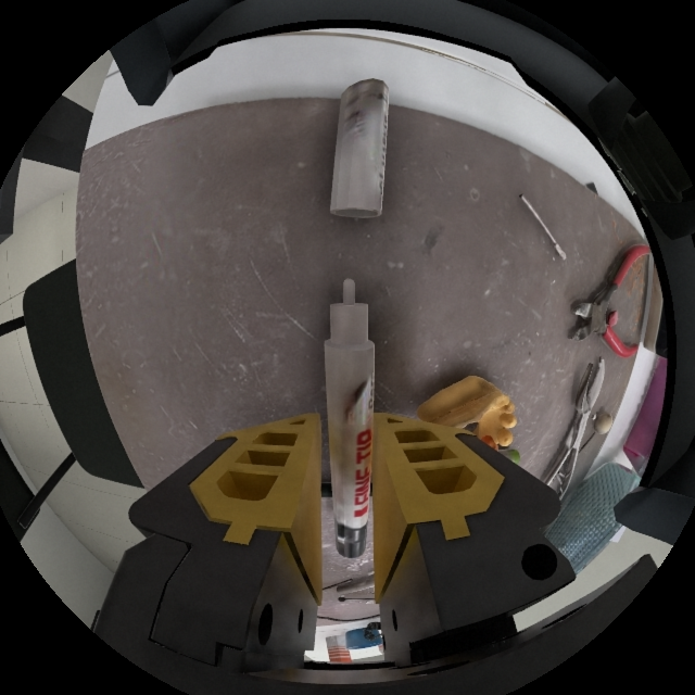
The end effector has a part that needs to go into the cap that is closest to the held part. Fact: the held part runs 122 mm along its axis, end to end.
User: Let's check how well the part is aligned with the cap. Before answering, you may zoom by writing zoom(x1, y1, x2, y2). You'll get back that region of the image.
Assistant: zoom(250, 200, 490, 440)
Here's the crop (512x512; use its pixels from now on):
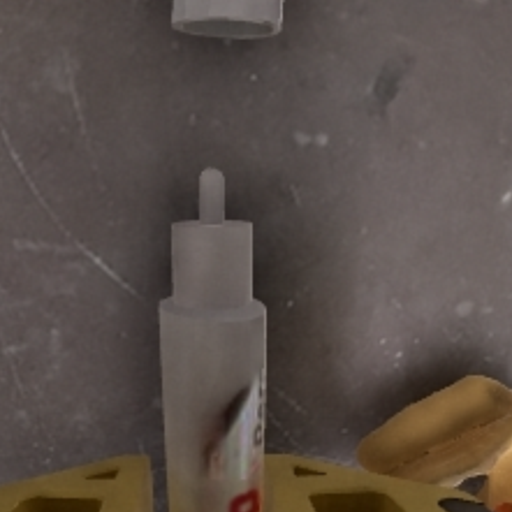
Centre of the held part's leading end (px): [211, 167]
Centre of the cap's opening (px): [226, 27]
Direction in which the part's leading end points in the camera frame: [-0.01, -0.97, -0.25]
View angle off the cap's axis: 79°
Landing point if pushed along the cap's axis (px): [223, 23]
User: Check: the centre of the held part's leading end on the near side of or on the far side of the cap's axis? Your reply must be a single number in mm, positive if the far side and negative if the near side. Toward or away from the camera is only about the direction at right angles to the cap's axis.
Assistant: -2.9
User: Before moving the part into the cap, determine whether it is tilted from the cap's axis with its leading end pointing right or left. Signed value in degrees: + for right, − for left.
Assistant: -5
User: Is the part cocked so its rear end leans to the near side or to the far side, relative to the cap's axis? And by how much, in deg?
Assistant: Near side, 4°
